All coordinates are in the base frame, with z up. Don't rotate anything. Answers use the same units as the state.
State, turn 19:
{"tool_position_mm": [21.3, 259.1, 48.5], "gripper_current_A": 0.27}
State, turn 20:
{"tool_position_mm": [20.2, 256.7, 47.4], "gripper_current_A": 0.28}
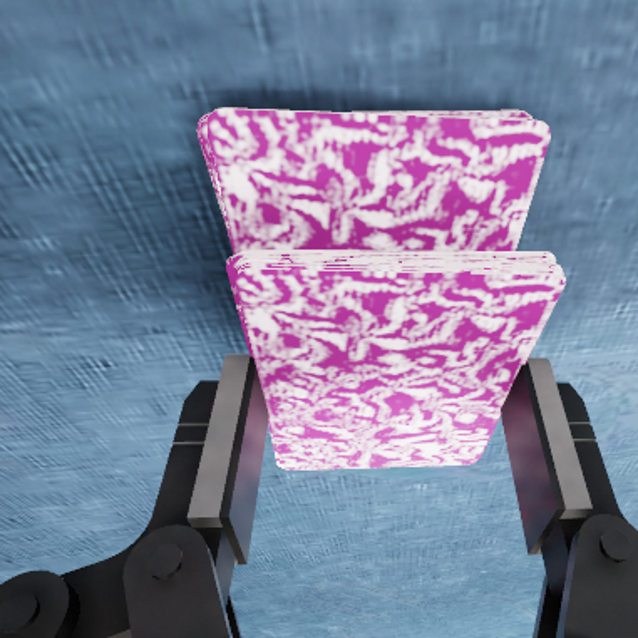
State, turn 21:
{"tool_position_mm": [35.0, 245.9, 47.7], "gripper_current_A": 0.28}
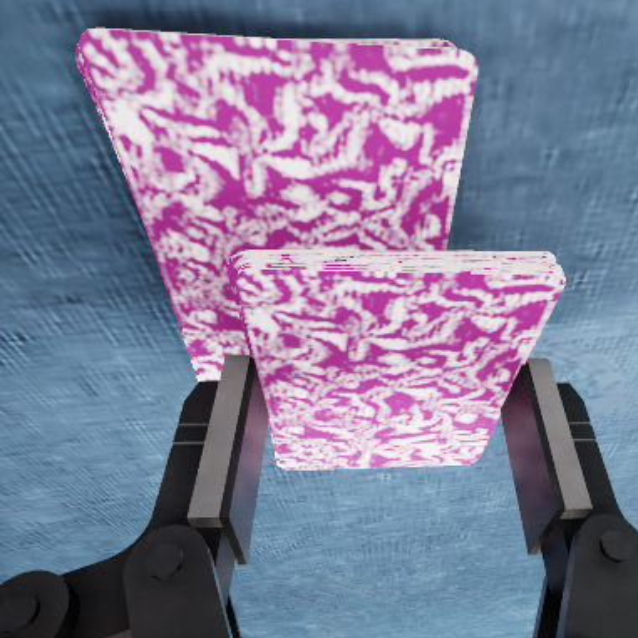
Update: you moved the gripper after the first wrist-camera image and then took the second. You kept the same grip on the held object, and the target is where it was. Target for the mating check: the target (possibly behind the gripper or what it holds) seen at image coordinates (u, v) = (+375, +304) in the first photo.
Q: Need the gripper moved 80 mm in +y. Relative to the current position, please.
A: [0.0, 80.0, 0.0]
